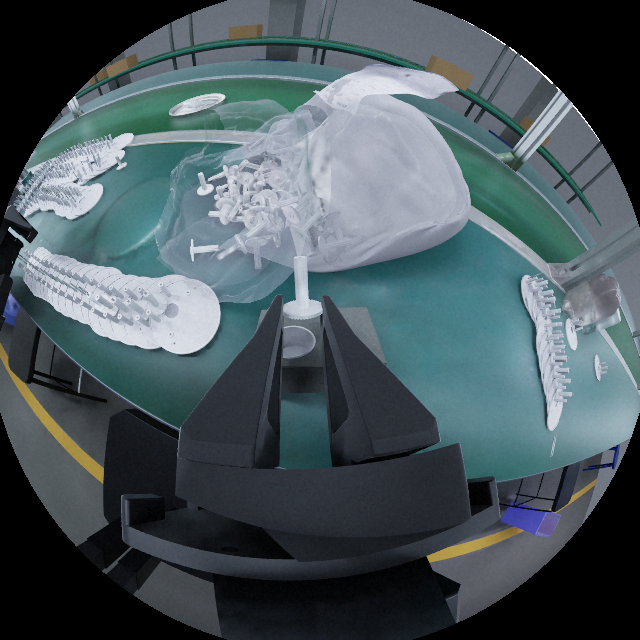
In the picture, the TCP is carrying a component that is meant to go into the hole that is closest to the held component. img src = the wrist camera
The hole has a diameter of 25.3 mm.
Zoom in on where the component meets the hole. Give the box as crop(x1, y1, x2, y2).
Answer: crop(220, 230, 420, 430)
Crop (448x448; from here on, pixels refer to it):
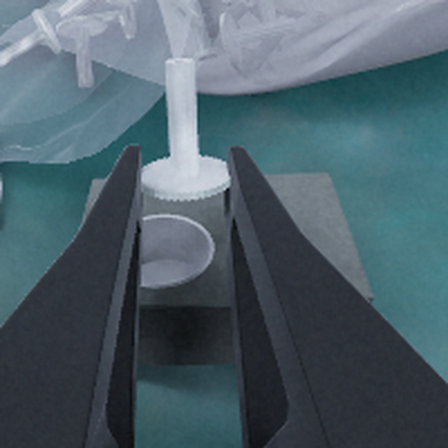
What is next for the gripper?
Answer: Tilt the component's rear end 11.3 deg nearer to the camera, pivoting on its leading end. Shift the component 7 mm to the left and 6 mm further from the camera. Then guide it straight in.
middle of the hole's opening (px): (160, 248)
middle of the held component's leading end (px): (185, 185)
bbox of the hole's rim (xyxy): [111, 217, 209, 284]
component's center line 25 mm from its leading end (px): (180, 72)
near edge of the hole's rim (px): (162, 284)
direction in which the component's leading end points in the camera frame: [0.02, 0.89, 0.45]
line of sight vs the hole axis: 47.3 deg
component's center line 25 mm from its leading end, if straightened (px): (181, 80)
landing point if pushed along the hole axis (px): (189, 262)
